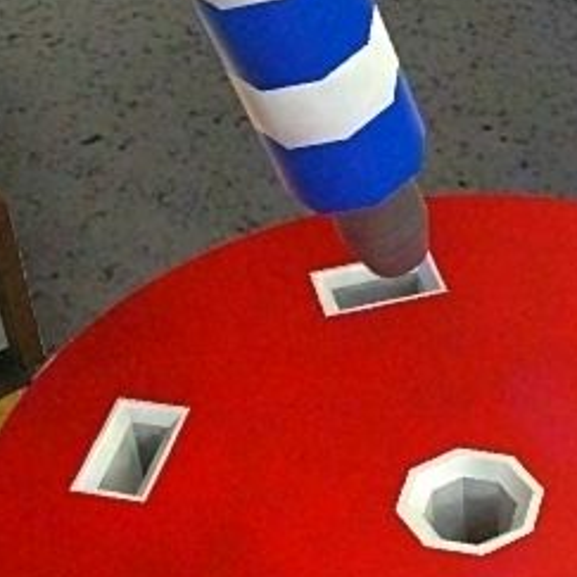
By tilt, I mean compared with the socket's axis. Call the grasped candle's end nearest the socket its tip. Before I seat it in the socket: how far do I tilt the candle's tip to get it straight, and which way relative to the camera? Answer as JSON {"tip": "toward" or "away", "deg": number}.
{"tip": "toward", "deg": 4}
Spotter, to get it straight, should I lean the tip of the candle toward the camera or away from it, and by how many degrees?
Toward the camera, 4°
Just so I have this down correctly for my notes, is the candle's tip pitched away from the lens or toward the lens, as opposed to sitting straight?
Away
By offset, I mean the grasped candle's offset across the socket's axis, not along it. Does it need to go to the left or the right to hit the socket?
right
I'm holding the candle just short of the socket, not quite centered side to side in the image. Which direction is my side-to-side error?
Leftward.
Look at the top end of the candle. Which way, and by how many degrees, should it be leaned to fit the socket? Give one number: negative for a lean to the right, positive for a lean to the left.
-15°
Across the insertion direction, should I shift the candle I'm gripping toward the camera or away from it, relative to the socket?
I should shift it toward the camera.
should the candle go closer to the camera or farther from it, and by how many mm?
closer to the camera, 2.5 mm
